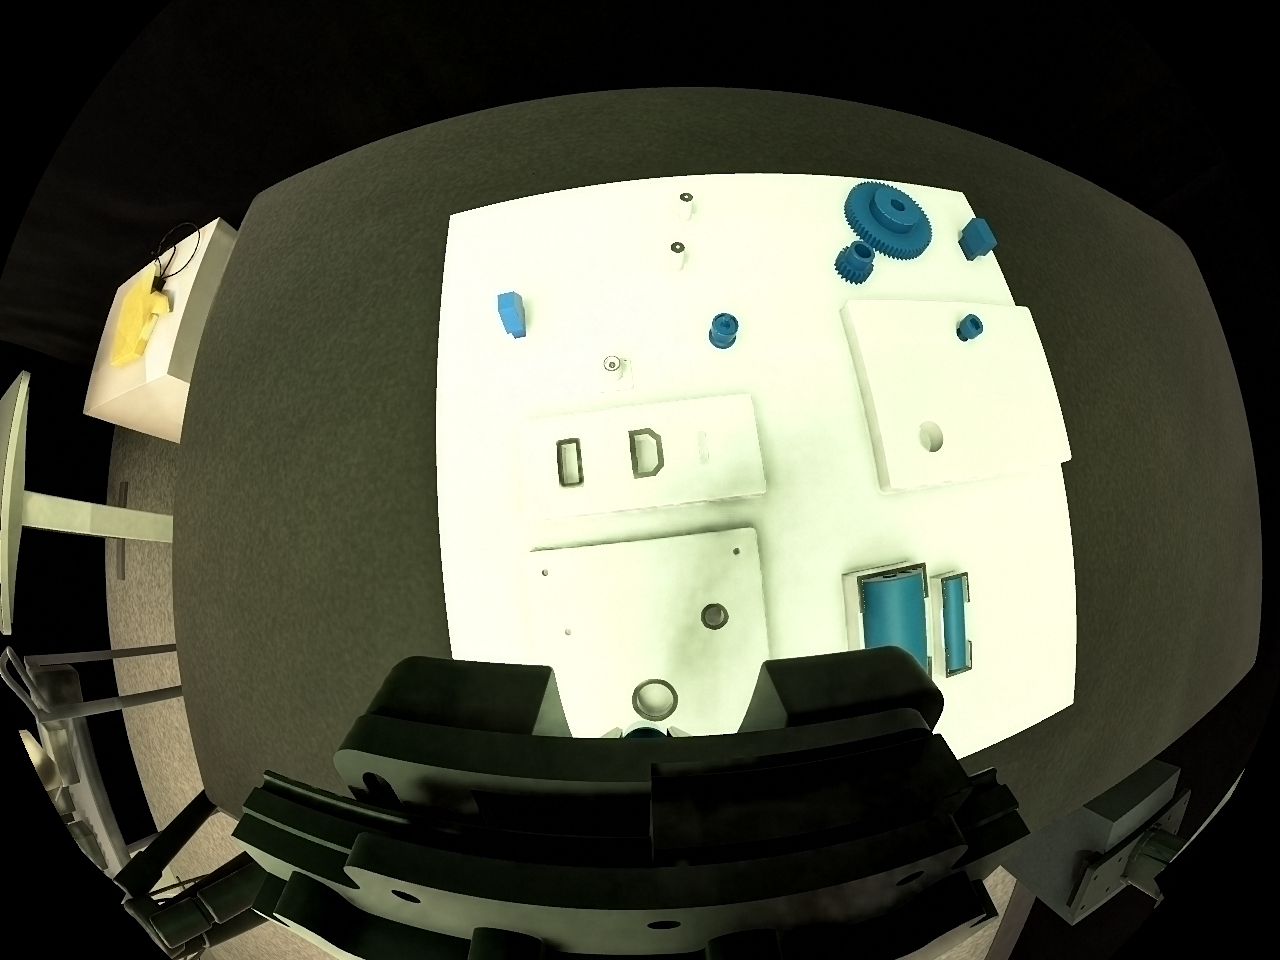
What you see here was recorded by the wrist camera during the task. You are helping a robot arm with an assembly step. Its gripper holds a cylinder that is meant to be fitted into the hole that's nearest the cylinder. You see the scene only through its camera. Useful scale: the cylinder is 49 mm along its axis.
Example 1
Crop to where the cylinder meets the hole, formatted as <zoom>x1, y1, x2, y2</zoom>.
<zoom>590, 660, 710, 780</zoom>
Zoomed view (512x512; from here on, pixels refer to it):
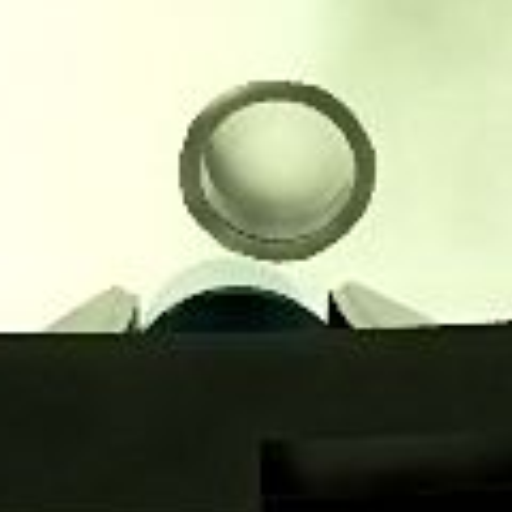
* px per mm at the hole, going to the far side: 8.3
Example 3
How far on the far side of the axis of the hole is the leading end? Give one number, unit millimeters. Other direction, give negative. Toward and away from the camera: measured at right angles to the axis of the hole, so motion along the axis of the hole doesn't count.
5.6
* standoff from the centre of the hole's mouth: 35.5 mm
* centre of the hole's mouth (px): (277, 172)
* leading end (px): (228, 337)
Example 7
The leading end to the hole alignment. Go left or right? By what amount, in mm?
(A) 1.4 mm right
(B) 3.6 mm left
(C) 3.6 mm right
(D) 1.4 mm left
C
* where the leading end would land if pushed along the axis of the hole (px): (241, 216)
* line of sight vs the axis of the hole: 18.4°
